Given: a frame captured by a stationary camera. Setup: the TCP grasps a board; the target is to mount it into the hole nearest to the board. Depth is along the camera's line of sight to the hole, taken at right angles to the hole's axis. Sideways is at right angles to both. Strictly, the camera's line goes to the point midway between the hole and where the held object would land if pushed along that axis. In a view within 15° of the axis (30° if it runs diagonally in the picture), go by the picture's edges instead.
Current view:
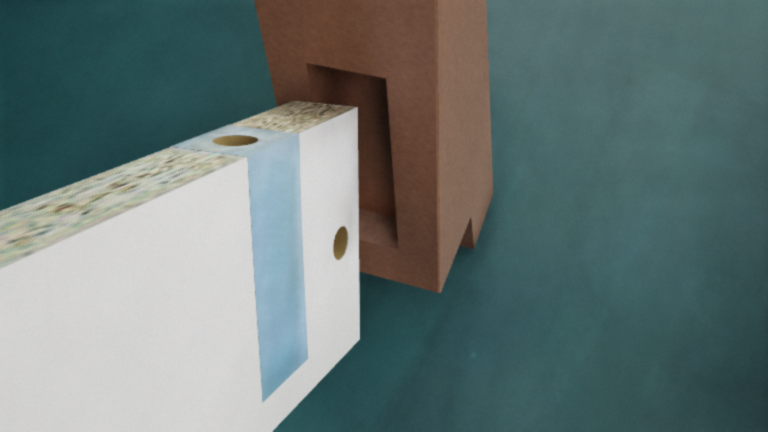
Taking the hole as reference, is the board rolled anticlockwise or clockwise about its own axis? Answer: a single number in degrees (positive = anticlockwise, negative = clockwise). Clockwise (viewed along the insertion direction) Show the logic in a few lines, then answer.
Across its leading end, its midline runs from (325, 103) to (330, 332)
Matched to the hole, that would run from (341, 106) to (316, 328)
So it's rolled about 8° anticlockwise
Final answer: +8
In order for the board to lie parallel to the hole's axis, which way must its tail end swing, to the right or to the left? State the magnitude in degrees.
Right, 15°
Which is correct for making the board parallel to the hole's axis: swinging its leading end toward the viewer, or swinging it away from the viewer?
Toward
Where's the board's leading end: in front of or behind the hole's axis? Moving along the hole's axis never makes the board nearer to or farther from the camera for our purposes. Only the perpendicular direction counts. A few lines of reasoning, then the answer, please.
Leading end at (328, 224), hole at (357, 165)
Gap along the axis ≈ 17.8 mm
Pushed straight in, it lands at (358, 168)
Its miss has a component of 2.0 px away from the viewer
Scale that way ≈ 2.67 px/mm
Offset = 2.0 / 2.67 = 0.7 mm
Final answer: Behind
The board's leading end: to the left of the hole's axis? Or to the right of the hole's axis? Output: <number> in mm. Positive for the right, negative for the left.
+0.5
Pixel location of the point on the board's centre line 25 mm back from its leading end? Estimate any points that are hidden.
(269, 265)
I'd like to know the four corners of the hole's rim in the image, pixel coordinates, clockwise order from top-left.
(306, 62), (386, 78), (398, 250), (334, 233)
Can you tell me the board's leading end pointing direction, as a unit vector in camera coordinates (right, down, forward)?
[0.40, -0.31, 0.86]
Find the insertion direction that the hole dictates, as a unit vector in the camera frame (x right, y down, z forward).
[0.35, -0.72, 0.59]
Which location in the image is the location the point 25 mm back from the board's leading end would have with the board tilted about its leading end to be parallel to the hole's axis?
(279, 313)
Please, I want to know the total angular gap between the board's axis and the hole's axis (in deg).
29°
